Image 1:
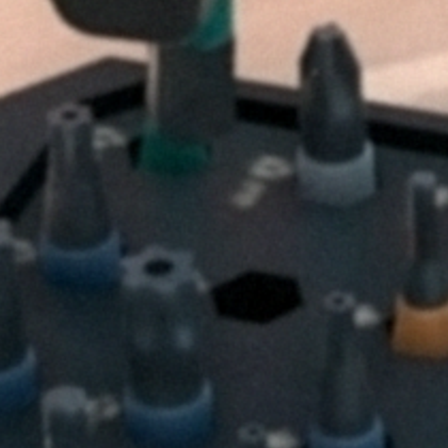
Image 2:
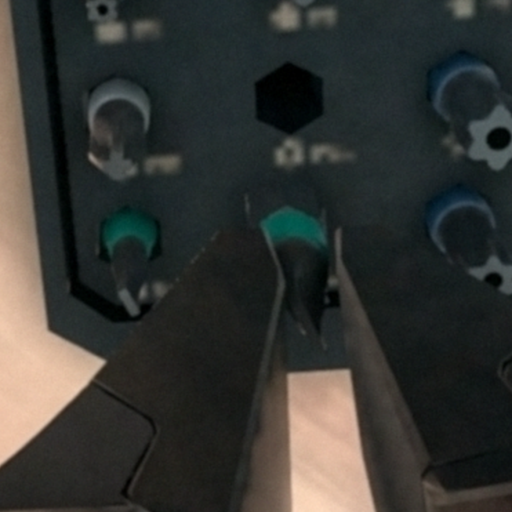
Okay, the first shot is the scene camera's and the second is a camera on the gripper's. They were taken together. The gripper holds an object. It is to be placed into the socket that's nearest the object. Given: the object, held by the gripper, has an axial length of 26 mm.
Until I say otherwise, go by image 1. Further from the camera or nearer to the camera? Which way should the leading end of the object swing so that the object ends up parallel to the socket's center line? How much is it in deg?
nearer, 1°

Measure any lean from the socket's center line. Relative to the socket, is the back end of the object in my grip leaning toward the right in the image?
Yes

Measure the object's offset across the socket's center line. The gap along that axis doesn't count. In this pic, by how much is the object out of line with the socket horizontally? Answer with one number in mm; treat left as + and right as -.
+4 mm

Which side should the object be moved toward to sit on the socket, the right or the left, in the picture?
right

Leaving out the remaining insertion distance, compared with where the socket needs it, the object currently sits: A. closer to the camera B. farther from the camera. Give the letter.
B

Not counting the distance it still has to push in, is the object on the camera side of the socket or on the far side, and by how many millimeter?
On the far side, 5 mm.
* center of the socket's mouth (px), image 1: (257, 297)
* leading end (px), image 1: (192, 127)
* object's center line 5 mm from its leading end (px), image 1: (192, 74)
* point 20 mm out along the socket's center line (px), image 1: (244, 86)
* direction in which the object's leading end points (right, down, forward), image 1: [-0.02, 0.86, 0.51]
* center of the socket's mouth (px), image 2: (289, 98)
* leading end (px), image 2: (279, 205)
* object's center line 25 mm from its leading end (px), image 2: (306, 322)
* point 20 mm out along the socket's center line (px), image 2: (314, 174)
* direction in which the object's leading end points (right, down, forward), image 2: [0.00, -0.33, 0.95]
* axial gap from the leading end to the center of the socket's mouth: 13 mm
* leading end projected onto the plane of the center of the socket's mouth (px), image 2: (266, 152)
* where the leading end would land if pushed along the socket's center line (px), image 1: (201, 267)

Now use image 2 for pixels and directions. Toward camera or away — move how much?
5 mm toward the camera.

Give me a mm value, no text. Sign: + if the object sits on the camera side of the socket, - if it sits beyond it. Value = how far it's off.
-5
